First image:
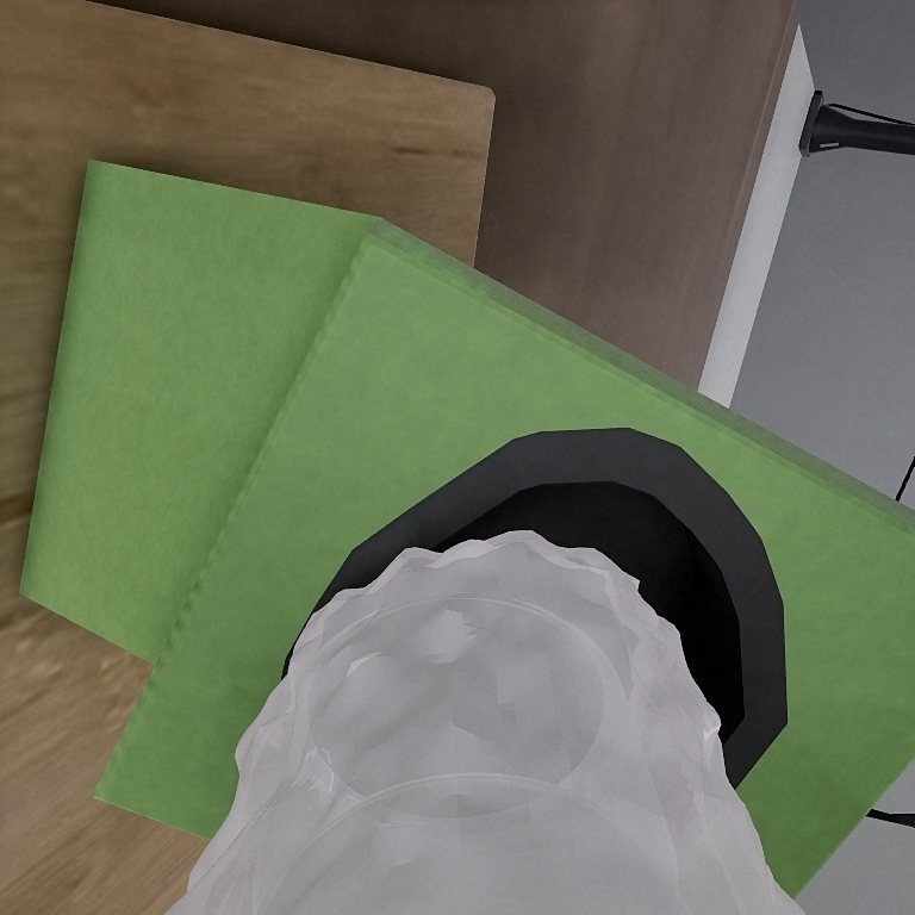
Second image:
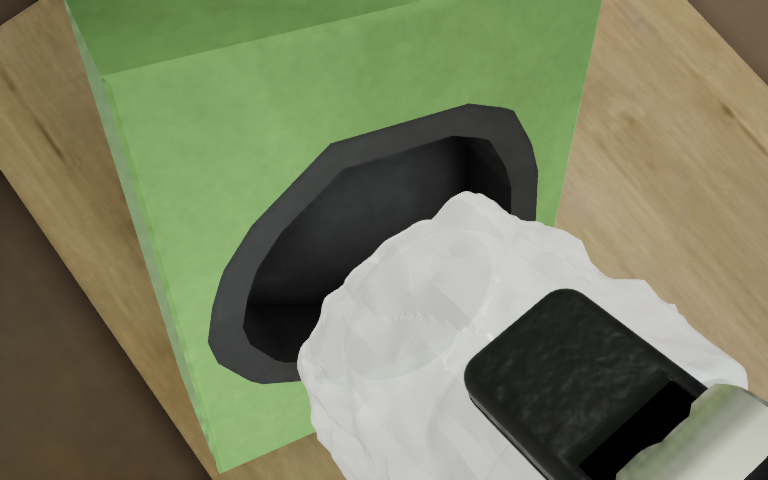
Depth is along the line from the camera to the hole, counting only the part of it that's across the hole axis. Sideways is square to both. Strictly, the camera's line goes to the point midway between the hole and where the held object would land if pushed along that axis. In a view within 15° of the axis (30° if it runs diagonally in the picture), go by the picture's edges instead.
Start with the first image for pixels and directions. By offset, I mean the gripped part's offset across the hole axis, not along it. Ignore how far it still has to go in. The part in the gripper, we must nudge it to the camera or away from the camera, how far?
Away from the camera, 3.4 mm.
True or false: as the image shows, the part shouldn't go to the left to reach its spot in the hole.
True
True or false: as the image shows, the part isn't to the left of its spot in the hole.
False
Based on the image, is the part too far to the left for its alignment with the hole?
Yes
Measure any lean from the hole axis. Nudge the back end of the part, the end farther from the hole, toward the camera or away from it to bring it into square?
Toward the camera
